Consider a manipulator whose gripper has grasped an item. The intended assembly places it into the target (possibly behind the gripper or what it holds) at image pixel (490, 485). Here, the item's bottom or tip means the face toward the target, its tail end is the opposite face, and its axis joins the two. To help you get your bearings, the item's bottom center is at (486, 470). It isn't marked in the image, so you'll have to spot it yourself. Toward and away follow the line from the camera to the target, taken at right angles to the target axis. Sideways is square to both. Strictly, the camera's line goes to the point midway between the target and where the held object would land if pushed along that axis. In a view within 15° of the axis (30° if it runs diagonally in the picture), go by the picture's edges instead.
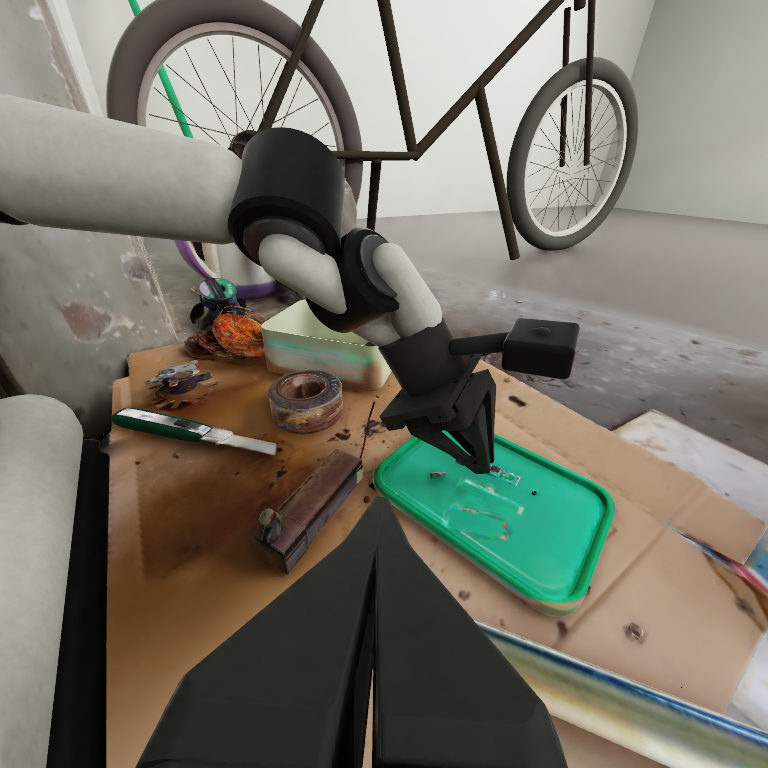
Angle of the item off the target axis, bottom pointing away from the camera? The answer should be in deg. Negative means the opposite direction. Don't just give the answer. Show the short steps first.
Bottom at (486, 470)
10 mm back along its center line: (487, 462)
If it were straight, that would be at (488, 462)
The difference has a component of 0.6 px nearer to the camera
At about 0.76 px/mm, that's 0.6 / 0.76 = 0.8 mm
Its tail end leans asin(0.8 / 10) = 5° that way, so its bottom points further from the camera
Answer: +5

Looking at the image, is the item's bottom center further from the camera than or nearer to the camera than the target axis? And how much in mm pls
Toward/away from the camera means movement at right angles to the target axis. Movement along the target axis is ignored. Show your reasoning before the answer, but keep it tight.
Bottom at (486, 470), target at (490, 485)
Gap along the axis ≈ 17.1 mm
Pushed straight in, it lands at (483, 482)
Its miss has a component of 0.1 px further from the camera
Scale that way ≈ 0.78 px/mm
Offset = 0.1 / 0.78 = 0.1 mm
Answer: Further, 0.1 mm

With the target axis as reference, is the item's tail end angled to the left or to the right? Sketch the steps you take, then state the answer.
Bottom at (486, 470)
10 mm back along its center line: (487, 462)
If it were straight, that would be at (488, 462)
The difference has a component of 1.1 px to the left
At about 1.17 px/mm, that's 1.1 / 1.17 = 0.9 mm
Its tail end leans asin(0.9 / 10) = 5° that way, so its bottom points to the right
Answer: Left
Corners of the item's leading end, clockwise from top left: (460, 454), (520, 477), (515, 487), (455, 462)
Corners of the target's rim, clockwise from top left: (372, 476), (446, 413), (612, 494), (566, 611)
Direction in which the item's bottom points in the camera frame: [0.09, 0.82, 0.56]
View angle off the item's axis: 42°
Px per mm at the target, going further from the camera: 0.8
